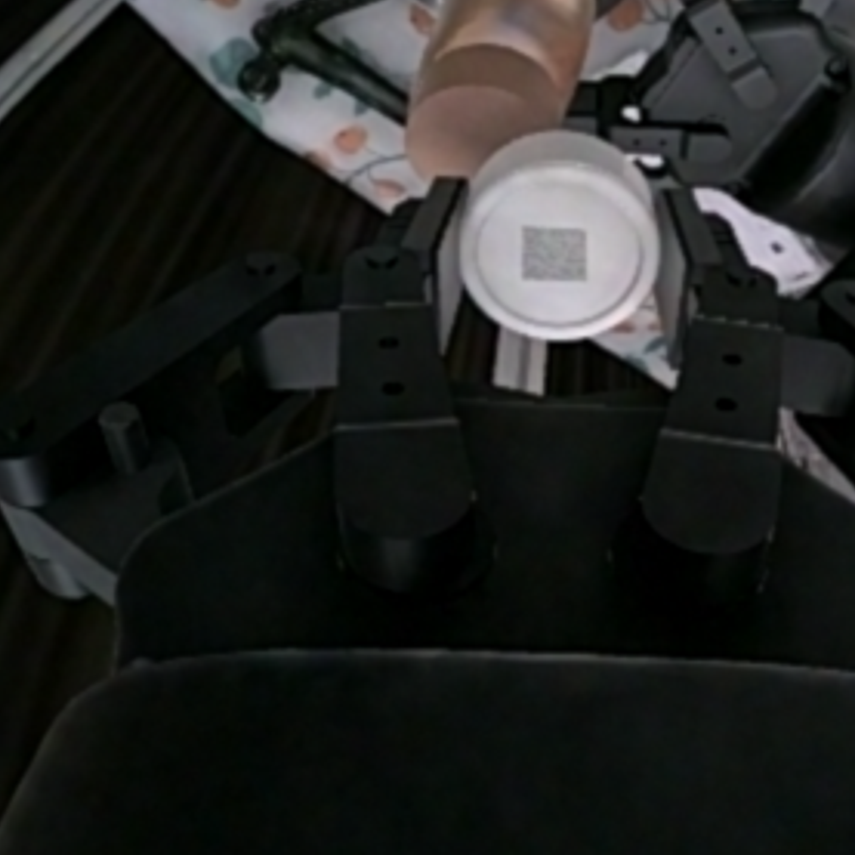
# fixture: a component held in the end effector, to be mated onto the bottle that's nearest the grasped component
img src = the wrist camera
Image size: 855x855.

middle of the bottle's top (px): x=480, y=150
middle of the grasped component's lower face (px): x=559, y=219
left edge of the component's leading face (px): x=465, y=206
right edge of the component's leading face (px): x=652, y=230
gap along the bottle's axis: 17.0 mm
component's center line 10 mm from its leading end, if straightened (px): x=557, y=252
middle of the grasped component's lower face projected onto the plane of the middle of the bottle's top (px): x=562, y=169
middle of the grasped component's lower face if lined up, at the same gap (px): x=470, y=200
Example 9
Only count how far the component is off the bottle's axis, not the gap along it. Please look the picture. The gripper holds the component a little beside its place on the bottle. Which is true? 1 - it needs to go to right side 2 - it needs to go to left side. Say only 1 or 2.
2
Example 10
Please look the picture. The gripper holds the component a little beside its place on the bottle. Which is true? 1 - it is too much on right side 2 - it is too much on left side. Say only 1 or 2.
1
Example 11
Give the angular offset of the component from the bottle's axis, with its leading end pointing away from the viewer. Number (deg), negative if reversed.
18.6
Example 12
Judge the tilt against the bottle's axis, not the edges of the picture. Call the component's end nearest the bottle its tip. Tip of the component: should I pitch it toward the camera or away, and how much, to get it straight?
Toward, 18.6°
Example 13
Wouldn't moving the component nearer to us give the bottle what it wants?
Yes
